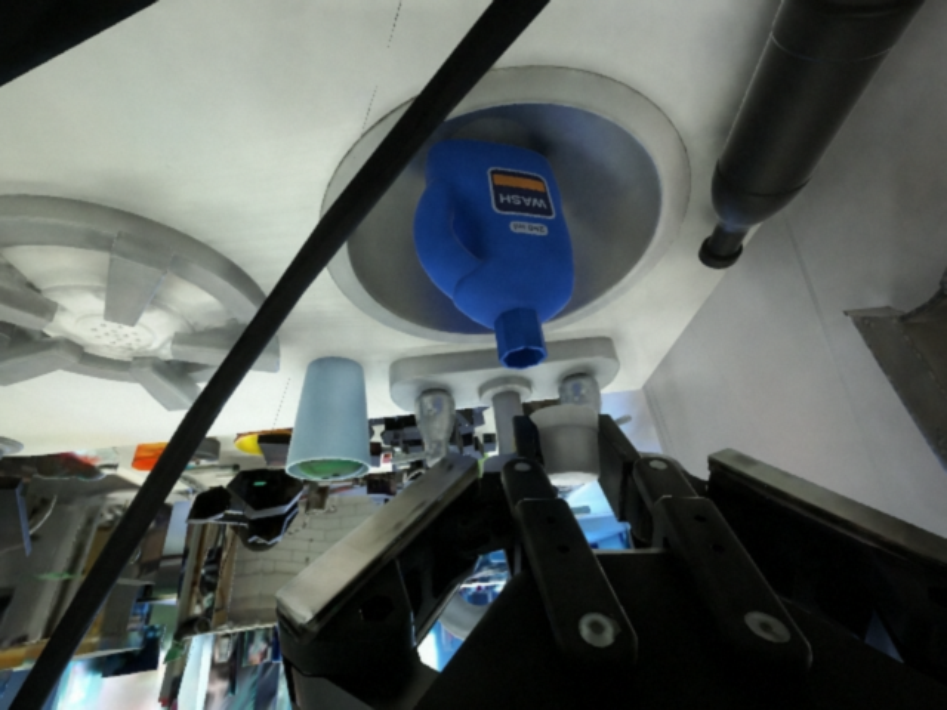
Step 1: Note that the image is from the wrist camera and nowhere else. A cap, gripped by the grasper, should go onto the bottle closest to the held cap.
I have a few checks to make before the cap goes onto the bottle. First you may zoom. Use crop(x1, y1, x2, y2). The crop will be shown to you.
crop(420, 280, 680, 540)
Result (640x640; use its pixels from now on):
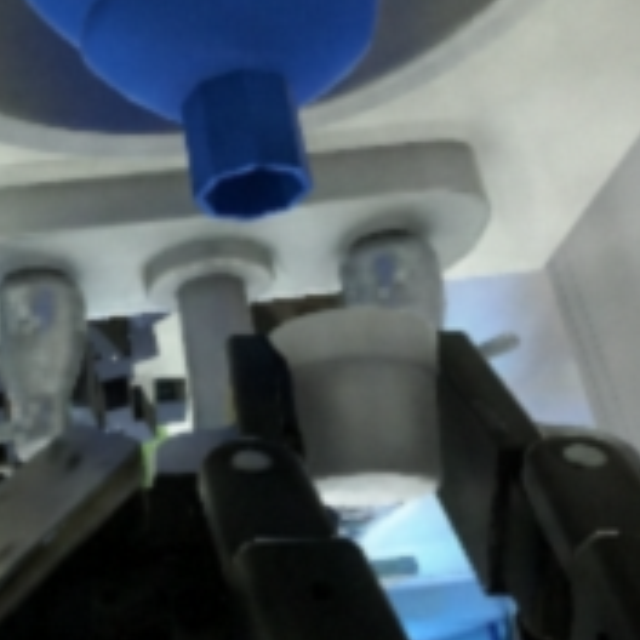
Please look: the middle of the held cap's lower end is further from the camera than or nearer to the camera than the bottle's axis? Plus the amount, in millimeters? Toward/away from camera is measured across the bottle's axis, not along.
Nearer, 3.0 mm
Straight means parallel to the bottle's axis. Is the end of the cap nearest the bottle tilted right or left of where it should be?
right
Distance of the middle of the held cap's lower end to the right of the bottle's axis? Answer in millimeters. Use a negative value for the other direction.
+10.5
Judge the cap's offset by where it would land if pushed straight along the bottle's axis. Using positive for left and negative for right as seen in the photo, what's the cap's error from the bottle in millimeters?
-10.5 mm
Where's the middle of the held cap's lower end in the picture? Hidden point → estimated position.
x=349, y=338
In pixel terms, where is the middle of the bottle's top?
x=253, y=194
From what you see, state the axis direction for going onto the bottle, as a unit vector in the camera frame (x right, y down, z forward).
[-0.10, -0.87, 0.49]
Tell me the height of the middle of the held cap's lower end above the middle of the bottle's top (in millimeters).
29.1 mm
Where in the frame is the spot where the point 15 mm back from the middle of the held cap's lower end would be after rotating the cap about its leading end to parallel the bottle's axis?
x=370, y=435
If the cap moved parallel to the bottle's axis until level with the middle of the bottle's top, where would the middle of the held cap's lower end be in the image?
x=314, y=173
